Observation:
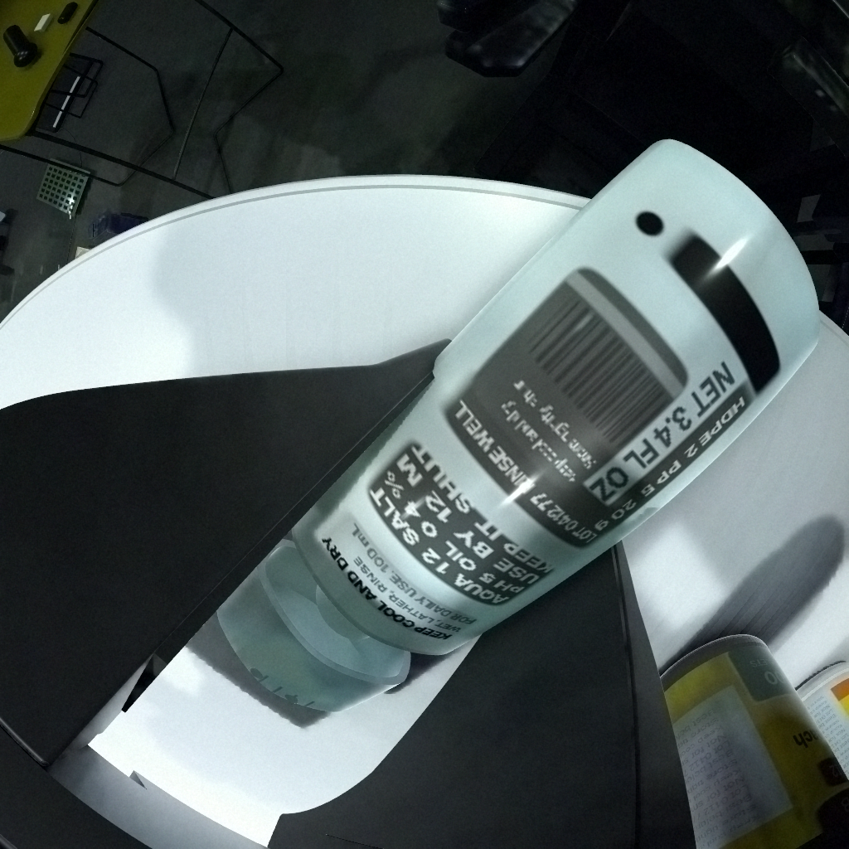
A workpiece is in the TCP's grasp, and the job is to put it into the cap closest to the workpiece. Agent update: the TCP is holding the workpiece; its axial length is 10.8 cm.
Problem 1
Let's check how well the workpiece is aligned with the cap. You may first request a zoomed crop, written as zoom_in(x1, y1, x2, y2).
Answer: zoom_in(210, 370, 590, 750)
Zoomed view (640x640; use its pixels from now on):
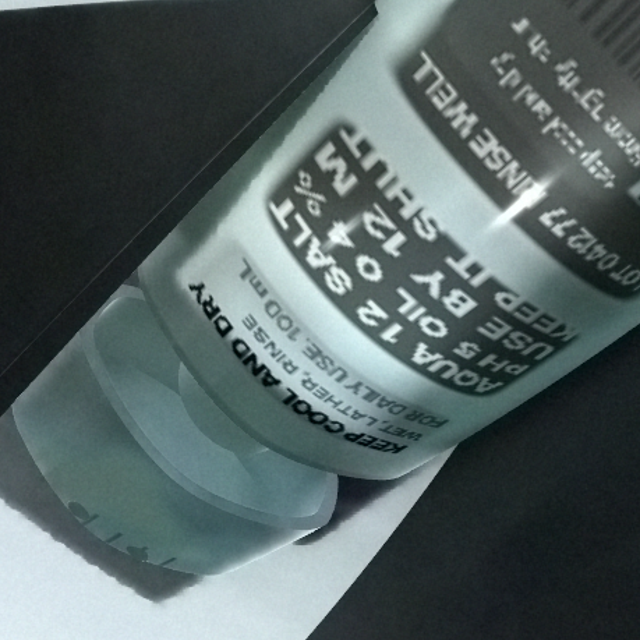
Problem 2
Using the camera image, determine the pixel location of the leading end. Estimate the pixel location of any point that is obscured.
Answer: (233, 395)
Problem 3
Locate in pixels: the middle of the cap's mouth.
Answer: (215, 411)
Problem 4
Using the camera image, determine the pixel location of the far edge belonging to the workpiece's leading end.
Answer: (267, 369)
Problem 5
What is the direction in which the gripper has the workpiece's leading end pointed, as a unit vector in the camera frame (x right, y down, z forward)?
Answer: [-0.65, 0.66, 0.37]
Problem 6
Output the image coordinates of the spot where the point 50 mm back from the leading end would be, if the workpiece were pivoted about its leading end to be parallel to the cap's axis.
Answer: (515, 167)
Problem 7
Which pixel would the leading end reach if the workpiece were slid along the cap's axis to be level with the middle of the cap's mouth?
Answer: (223, 402)
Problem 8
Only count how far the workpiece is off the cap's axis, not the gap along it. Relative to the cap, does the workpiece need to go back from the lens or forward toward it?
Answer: Forward toward the lens, 2 mm.
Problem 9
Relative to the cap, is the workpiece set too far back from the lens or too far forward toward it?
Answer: Too far back from the lens, 2 mm.
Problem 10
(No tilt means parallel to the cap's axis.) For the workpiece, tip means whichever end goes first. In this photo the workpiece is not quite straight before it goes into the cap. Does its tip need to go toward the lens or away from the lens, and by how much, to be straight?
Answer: Toward the lens, 6°
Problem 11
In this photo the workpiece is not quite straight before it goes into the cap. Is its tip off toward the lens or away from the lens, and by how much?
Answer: Away from the lens, 6°
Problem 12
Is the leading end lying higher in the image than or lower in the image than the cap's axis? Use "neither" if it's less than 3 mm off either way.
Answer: neither
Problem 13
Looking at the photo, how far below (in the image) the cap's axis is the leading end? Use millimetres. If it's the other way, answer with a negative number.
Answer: 0
